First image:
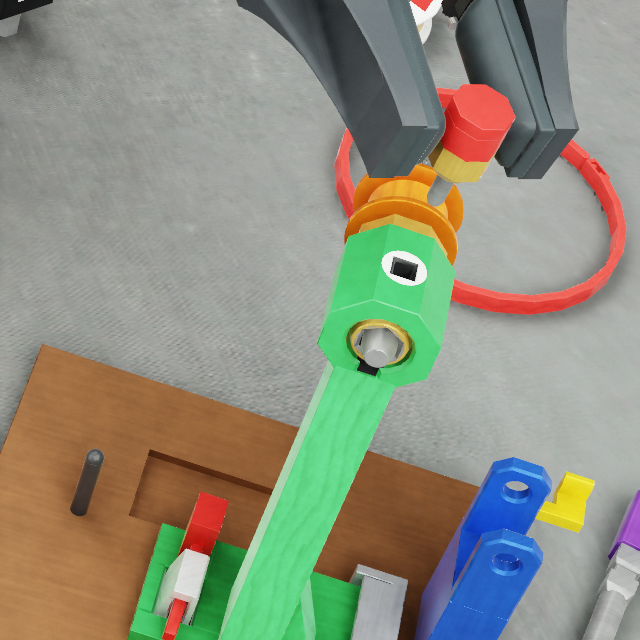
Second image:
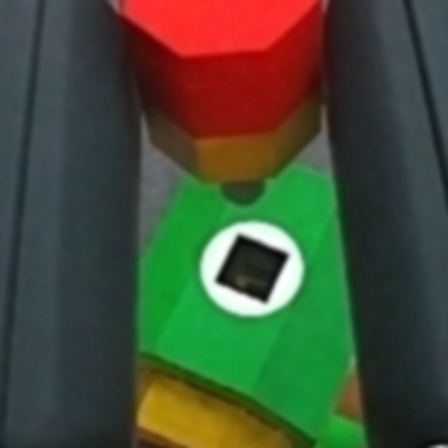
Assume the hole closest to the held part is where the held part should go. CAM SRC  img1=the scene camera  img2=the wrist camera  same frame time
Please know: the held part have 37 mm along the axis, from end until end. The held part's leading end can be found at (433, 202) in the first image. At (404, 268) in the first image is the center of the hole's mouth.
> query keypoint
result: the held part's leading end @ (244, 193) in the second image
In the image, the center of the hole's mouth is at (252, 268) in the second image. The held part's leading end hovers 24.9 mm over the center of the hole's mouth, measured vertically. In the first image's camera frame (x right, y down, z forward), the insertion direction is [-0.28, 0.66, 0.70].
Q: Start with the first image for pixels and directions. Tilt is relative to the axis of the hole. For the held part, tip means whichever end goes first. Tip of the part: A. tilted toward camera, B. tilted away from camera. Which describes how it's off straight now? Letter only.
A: B
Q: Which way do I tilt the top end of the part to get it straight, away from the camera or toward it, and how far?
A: Away from the camera, 2 degrees
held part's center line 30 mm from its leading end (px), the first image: (474, 125)
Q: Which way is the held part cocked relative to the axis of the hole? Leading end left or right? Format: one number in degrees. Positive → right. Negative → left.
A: -3
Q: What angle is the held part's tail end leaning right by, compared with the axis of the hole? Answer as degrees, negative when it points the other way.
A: 3
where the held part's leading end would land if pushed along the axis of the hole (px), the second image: (250, 273)
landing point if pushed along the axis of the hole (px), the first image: (404, 266)
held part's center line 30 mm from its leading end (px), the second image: (225, 25)
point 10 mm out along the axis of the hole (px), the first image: (415, 243)
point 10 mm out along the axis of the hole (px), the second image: (250, 238)
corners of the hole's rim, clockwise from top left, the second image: (239, 236), (286, 255), (264, 300), (217, 280)
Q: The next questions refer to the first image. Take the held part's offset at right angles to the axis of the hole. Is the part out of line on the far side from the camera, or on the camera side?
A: On the far side from the camera, 0.8 mm.
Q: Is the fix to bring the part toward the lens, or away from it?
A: Toward the lens, 0.8 mm.
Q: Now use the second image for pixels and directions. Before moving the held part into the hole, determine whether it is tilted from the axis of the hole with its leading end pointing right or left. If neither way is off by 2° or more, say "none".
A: none
